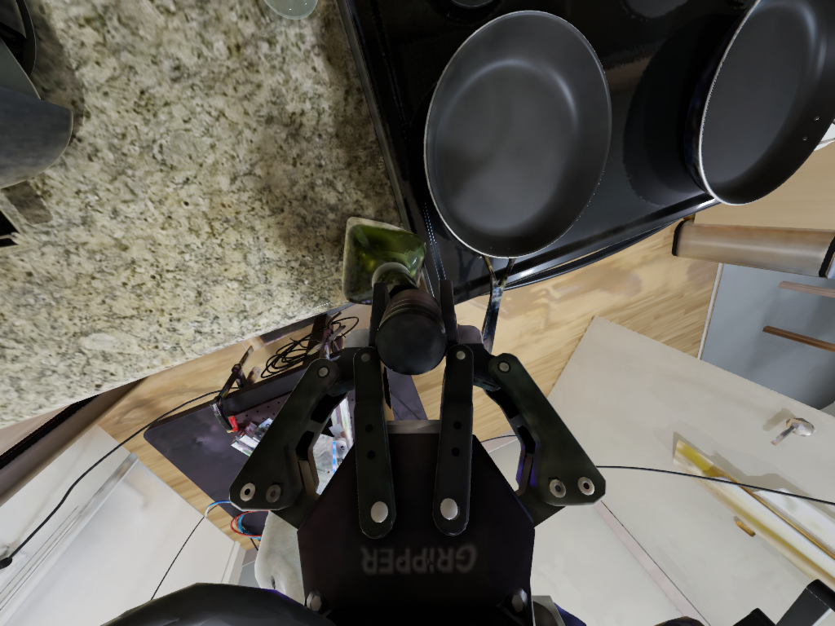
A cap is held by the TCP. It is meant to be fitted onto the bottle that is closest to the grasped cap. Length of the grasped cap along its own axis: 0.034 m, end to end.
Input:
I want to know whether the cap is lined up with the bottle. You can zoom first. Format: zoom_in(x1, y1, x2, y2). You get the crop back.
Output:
zoom_in(380, 250, 490, 360)
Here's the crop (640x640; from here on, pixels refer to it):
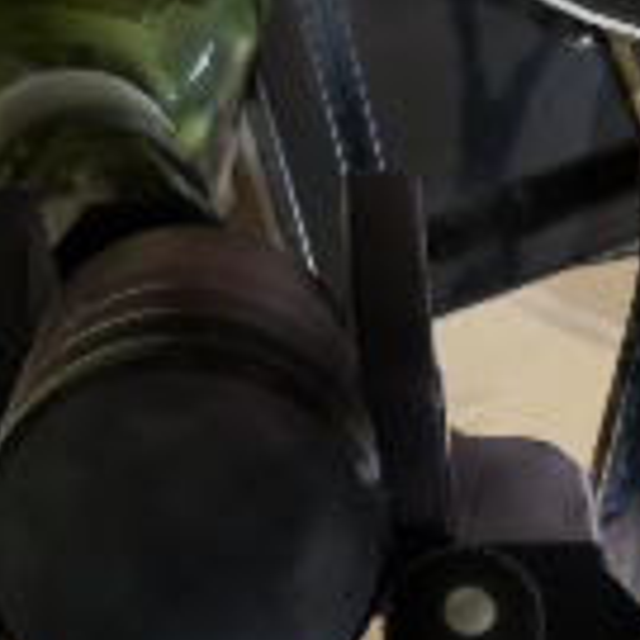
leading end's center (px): (195, 383)
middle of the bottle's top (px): (144, 303)
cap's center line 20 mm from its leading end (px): (188, 473)
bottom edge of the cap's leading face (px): (196, 531)
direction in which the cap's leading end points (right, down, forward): [0.01, -0.36, 0.93]
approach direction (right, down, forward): [-0.25, -0.36, 0.90]
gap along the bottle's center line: 23.0 mm
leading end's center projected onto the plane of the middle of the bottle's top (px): (144, 303)
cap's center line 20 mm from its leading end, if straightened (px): (253, 474)
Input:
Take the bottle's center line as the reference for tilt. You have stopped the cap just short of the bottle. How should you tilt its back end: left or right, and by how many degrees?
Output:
Right, 15°
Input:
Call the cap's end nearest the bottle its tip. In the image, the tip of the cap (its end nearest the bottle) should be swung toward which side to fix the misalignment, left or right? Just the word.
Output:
left
